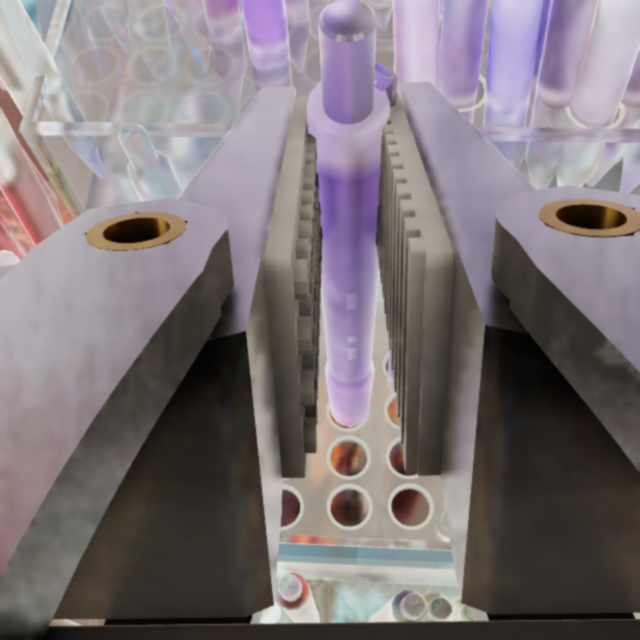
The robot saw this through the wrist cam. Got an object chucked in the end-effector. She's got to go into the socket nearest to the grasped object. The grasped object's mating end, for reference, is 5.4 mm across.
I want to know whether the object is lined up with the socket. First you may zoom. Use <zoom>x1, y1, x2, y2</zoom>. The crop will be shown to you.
<zoom>260, 370, 400, 510</zoom>
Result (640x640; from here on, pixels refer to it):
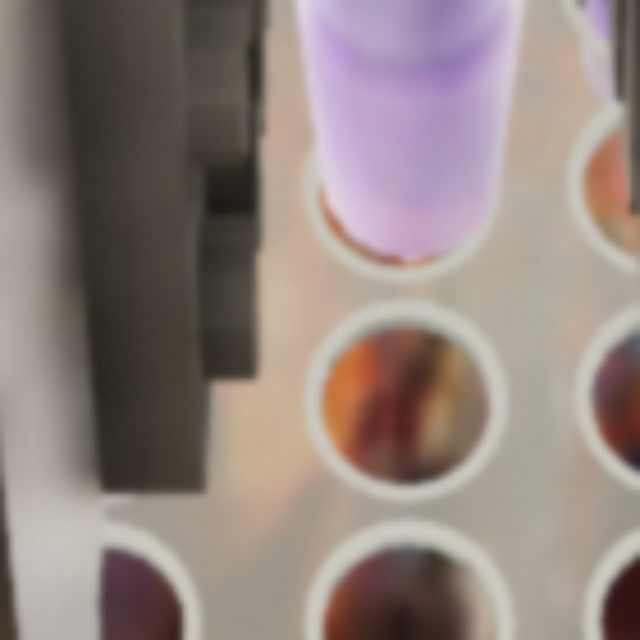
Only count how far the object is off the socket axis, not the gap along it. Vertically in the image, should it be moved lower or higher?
Lower
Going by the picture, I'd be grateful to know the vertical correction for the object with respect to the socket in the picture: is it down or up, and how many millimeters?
Down, 4.0 mm
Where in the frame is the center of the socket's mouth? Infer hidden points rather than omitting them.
(405, 399)
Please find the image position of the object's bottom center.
(411, 250)
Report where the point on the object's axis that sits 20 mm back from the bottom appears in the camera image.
(410, 150)
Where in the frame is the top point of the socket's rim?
(404, 315)
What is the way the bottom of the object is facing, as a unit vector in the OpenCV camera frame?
[0.04, 0.42, 0.91]
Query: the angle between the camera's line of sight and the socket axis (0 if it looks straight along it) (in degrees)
14
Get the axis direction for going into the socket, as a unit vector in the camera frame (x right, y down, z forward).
[0.04, 0.42, 0.91]
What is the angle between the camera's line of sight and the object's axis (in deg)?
16
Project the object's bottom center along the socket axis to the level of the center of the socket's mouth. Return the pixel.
(411, 340)
